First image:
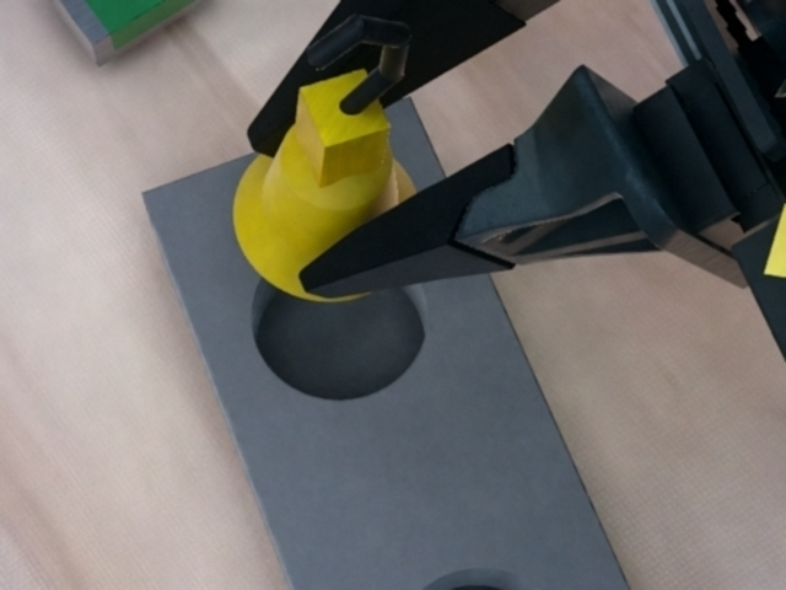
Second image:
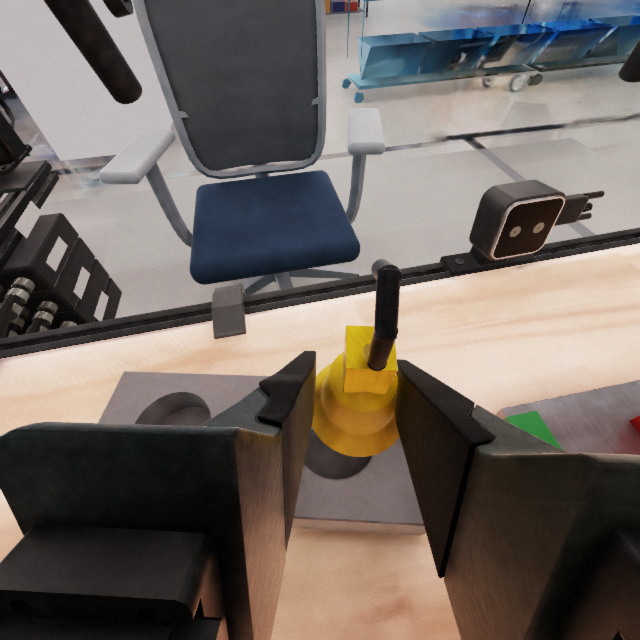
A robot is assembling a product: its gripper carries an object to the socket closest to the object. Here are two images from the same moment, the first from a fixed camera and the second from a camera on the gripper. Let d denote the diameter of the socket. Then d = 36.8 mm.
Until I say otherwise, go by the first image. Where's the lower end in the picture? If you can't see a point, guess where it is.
(327, 215)

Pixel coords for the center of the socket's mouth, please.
(339, 315)

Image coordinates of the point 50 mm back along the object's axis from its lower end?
(348, 87)

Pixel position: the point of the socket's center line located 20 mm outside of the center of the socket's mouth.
(337, 282)

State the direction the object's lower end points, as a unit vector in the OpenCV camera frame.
[-0.10, 0.38, 0.92]

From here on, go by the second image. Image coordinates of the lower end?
(356, 403)

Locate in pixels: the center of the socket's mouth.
(335, 435)

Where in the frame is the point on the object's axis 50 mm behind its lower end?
(374, 331)

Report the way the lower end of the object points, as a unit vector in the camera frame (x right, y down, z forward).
[0.02, 0.54, 0.84]

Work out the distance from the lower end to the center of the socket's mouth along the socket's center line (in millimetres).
38 mm

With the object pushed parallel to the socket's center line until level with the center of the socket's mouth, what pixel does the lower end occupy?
(351, 438)

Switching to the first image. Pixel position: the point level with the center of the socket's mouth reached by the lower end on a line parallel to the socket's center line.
(331, 283)

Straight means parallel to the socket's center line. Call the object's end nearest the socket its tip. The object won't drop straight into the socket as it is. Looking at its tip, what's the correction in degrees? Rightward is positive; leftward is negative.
+5°

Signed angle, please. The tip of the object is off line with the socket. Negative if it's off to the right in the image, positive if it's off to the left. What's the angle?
5°

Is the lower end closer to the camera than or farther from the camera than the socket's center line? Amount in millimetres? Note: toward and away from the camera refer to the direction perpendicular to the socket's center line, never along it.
Farther, 7 mm

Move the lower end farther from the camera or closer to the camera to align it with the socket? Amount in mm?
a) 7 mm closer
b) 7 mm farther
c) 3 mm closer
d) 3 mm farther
a

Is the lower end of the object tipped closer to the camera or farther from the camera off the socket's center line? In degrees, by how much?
Closer, 3°

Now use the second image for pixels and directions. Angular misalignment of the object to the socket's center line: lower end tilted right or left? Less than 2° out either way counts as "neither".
neither
